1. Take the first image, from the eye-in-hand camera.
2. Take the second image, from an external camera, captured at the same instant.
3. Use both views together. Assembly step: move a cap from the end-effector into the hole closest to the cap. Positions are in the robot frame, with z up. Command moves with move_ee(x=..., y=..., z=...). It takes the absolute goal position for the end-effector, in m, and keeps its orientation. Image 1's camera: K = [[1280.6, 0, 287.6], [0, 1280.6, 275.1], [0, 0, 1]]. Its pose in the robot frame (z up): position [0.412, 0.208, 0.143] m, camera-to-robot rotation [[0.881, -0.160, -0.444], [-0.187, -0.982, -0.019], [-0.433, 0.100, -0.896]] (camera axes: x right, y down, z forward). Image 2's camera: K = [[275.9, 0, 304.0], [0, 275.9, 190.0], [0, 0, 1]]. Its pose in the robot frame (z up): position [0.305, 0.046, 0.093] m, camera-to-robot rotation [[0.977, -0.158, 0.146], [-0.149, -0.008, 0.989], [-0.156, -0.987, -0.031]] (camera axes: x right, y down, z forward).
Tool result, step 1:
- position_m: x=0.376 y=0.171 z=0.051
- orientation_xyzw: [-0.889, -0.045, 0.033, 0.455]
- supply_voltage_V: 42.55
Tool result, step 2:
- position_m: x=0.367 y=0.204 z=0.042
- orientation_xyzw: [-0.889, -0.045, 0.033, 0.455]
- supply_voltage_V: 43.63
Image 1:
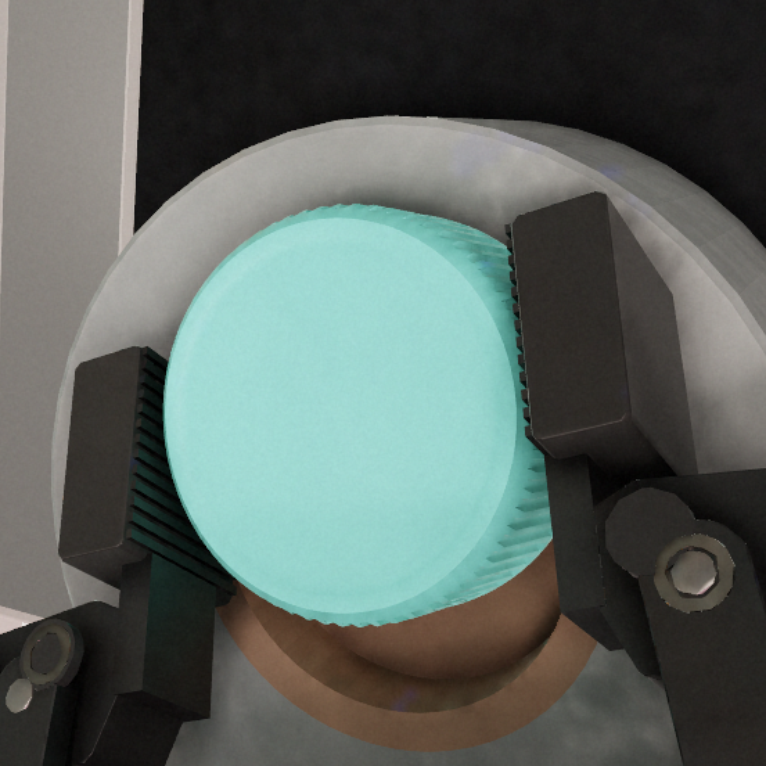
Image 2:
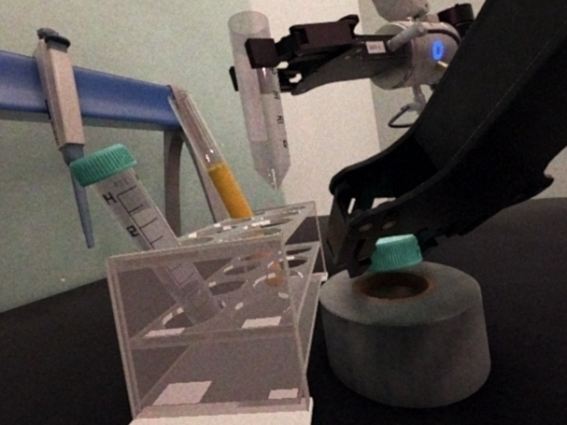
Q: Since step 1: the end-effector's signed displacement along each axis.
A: x=-0.009 y=0.033 z=-0.009
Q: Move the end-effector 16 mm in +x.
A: move_ee(x=0.383, y=0.204, z=0.042)
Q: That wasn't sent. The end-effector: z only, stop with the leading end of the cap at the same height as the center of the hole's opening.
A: move_ee(x=0.367, y=0.204, z=0.036)
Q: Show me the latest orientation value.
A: [-0.889, -0.045, 0.033, 0.455]
